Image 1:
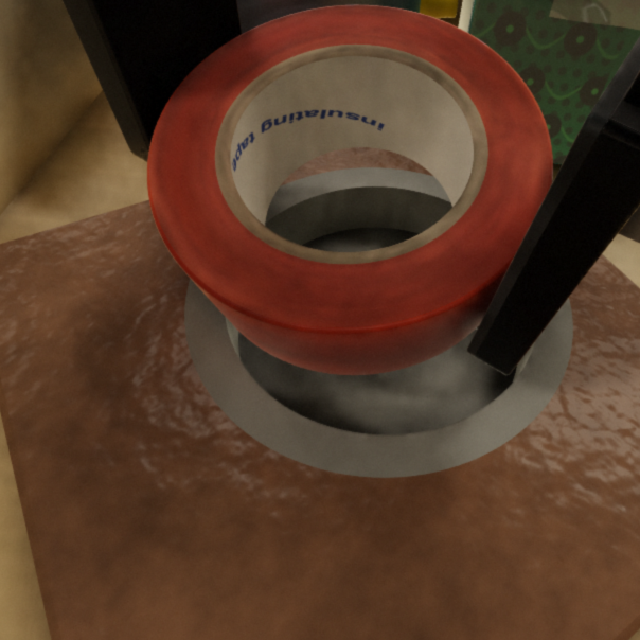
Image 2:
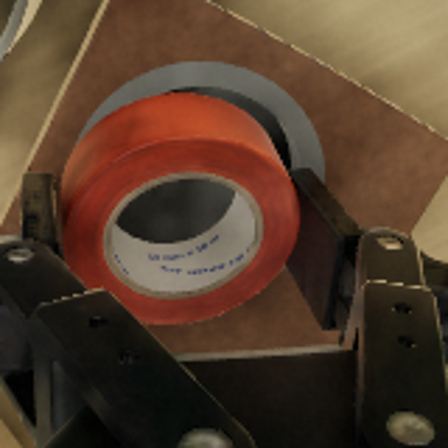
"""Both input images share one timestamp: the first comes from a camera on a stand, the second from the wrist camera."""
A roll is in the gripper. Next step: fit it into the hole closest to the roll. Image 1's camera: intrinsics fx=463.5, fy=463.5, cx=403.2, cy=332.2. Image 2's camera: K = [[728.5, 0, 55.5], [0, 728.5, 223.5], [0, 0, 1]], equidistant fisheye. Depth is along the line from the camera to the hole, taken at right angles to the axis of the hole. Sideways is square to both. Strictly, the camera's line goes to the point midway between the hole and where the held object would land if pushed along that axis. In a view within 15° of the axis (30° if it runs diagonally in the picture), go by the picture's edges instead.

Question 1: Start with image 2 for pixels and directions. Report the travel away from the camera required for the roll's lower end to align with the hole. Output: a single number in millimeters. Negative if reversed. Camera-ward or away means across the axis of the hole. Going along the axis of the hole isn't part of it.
+6.0
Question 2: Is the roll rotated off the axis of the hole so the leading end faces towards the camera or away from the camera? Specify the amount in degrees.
14° towards
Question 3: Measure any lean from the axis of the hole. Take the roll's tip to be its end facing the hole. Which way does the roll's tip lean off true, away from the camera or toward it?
Toward
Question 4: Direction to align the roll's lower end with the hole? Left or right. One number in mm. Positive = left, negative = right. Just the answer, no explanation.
-6.2
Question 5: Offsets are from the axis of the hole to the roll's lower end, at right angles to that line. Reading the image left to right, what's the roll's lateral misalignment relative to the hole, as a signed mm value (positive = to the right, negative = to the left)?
-6.2 mm
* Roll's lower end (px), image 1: (360, 224)
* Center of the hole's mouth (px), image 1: (386, 288)
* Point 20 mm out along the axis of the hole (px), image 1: (395, 199)
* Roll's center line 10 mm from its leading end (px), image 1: (356, 187)
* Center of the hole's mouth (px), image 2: (198, 192)
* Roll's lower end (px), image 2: (171, 190)
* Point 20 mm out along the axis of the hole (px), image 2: (210, 224)
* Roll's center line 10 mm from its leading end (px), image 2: (177, 215)
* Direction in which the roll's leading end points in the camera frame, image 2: [-0.02, -0.61, 0.79]
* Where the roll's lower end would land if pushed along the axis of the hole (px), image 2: (167, 178)
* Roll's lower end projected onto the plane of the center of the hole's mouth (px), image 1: (360, 257)
